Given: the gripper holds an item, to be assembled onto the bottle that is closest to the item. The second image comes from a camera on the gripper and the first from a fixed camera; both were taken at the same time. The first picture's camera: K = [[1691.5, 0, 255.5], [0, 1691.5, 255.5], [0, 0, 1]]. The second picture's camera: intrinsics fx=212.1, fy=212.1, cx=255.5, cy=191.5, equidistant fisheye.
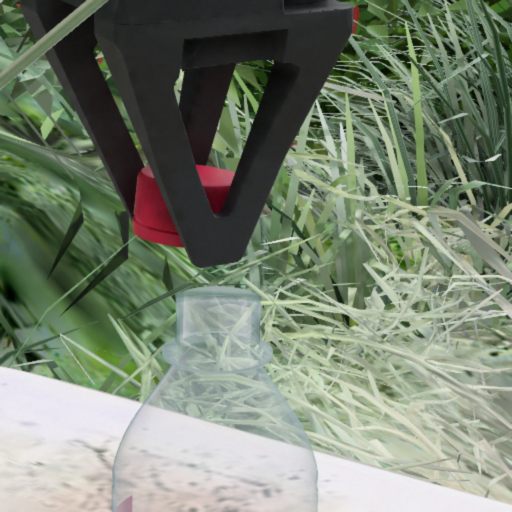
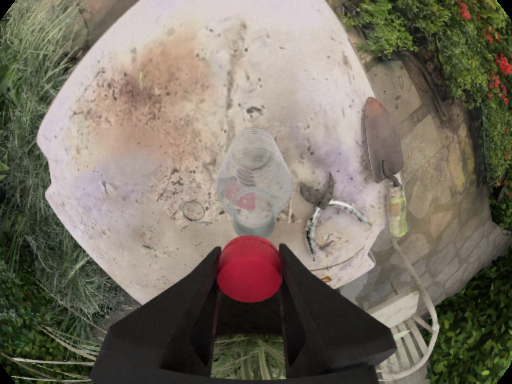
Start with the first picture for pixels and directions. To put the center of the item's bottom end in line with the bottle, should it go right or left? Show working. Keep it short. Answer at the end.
Leading end at (187,234), bottle at (218,299)
Gap along the axis ≈ 20.4 mm
Pushed straight on, it lands at (186,301)
Its miss has a component of 31.4 px left
Scale that way ≈ 3.41 px/mm
Offset = 31.4 / 3.41 = 9.2 mm
Answer: right
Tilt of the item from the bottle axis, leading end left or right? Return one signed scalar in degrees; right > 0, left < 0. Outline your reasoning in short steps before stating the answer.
Leading end at (187,234)
10 mm back along its center line: (190,200)
If it were straight, that would be at (187,201)
The difference has a component of 2.6 px right
At about 3.48 px/mm, that's 2.6 / 3.48 = 0.7 mm
Its rear end leans asin(0.7 / 10) = 4° that way, so its leading end points left
Answer: -4
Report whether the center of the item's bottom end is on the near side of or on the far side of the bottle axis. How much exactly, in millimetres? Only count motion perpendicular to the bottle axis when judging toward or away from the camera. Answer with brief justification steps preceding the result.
The first picture: leading end at (187,234), bottle at (218,299)
The second picture: leading end at (250,259), bottle at (253,224)
Let g be the gap along the axis, d the offset away from the first picture's camera, and s the offset to the right in the first picture
s ≈ -9.2 mm
In the first picture it looks 18.6 mm out along the axis: 0.95 g + 0.32 d = 18.6
In the second picture it looks -2.1 mm across the axis (right is positive): -0.91 d + 0.42 s = -2.1
Solving: g = 20.2 mm, d = -1.9 mm
Answer: near side, 1.9 mm
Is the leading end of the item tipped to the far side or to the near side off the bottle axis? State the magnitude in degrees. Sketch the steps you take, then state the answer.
If it were straight, the item would be seen about 73° from end-on
It's seen about 76° from end-on
Its rear end leans 76 - 73 = 3° to the far side, so its leading end points to the near side
Answer: near side, 3°
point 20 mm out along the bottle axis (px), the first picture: (219,234)
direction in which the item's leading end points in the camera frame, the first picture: [-0.10, 0.96, 0.25]
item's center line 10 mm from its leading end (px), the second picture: (249,272)
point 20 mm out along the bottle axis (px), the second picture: (253,246)
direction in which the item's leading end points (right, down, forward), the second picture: [0.00, -0.35, 0.94]
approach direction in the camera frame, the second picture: [-0.01, -0.43, 0.90]
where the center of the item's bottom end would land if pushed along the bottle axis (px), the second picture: (250,237)
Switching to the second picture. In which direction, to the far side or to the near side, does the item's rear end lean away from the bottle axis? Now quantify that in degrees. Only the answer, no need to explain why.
near side, 5°
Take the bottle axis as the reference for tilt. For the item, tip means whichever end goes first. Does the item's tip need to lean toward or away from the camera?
It needs to lean toward the camera.
